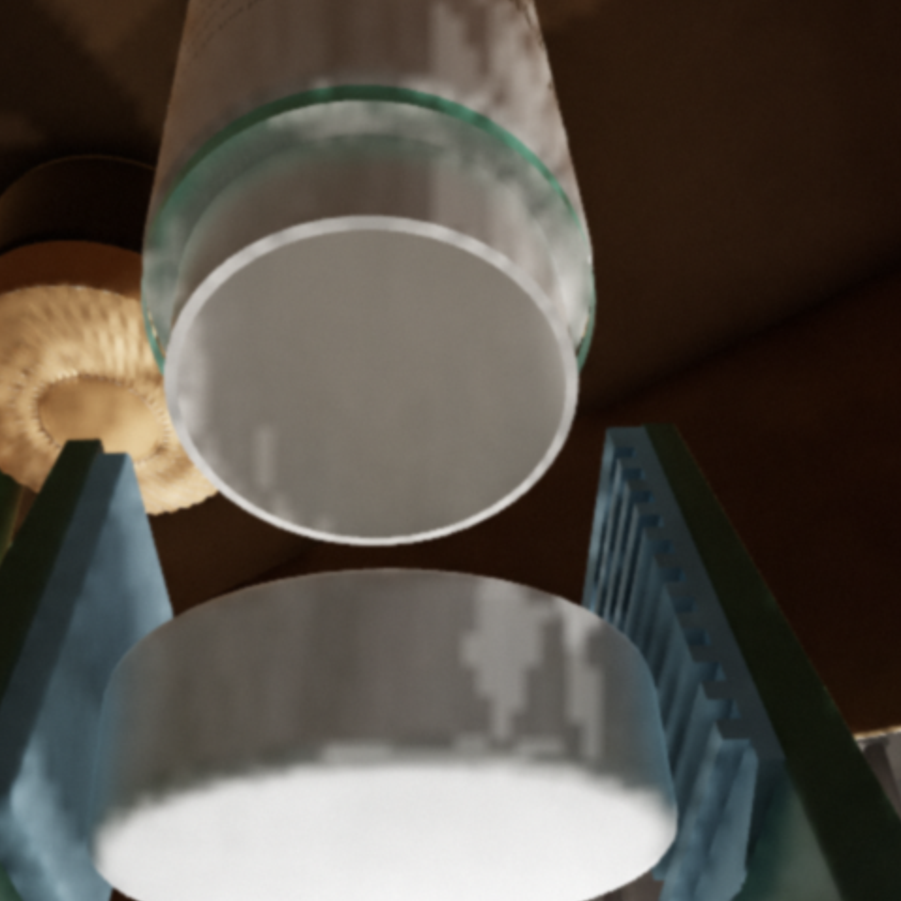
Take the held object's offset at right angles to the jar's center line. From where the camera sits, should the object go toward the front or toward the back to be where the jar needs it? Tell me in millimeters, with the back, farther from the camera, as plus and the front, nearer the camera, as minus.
-9.0 mm

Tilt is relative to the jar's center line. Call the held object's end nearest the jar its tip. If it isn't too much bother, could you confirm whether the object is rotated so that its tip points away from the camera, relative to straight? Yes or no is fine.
No

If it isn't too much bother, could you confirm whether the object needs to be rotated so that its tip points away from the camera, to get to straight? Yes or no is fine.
Yes

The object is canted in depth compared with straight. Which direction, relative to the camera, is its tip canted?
Toward the camera
